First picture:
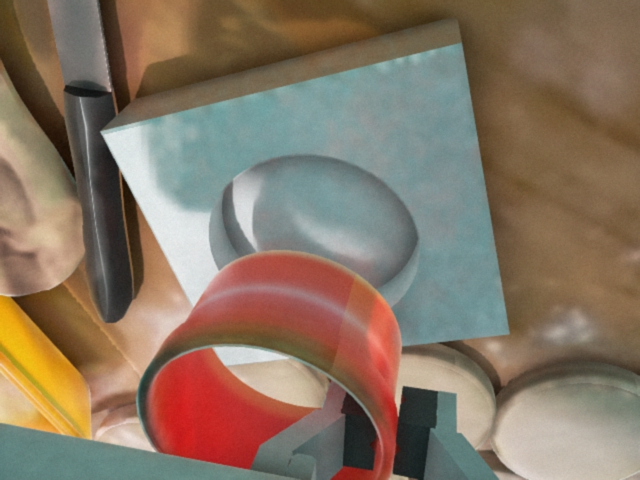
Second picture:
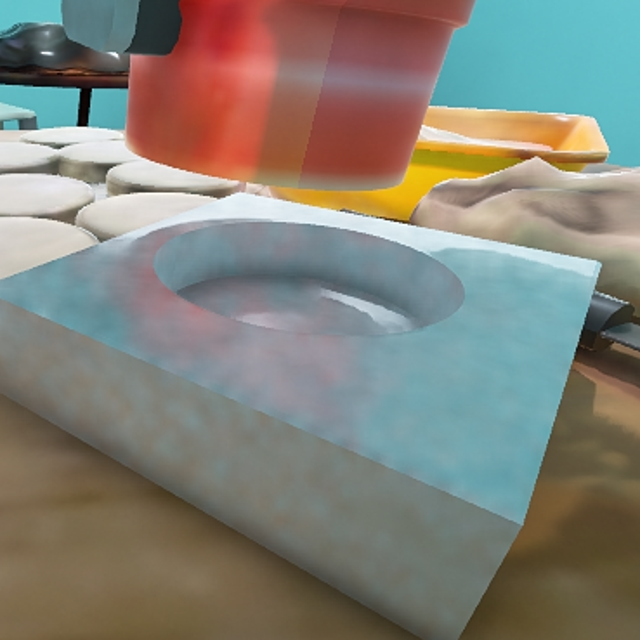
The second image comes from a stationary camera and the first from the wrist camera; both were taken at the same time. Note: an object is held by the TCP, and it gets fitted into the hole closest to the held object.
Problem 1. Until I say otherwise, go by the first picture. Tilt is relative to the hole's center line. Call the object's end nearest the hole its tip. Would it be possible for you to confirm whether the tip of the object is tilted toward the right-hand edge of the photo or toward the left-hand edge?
It is tilted toward the right-hand edge.

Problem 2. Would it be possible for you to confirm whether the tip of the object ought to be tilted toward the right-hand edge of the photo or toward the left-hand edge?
It ought to be tilted toward the left-hand edge.

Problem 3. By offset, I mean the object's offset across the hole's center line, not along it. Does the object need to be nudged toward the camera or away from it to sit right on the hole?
Toward it

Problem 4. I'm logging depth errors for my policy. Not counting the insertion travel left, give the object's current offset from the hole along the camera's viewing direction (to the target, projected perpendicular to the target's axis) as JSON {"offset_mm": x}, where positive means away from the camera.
{"offset_mm": 19}

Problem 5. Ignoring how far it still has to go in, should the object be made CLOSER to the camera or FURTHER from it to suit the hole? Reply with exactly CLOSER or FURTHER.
CLOSER
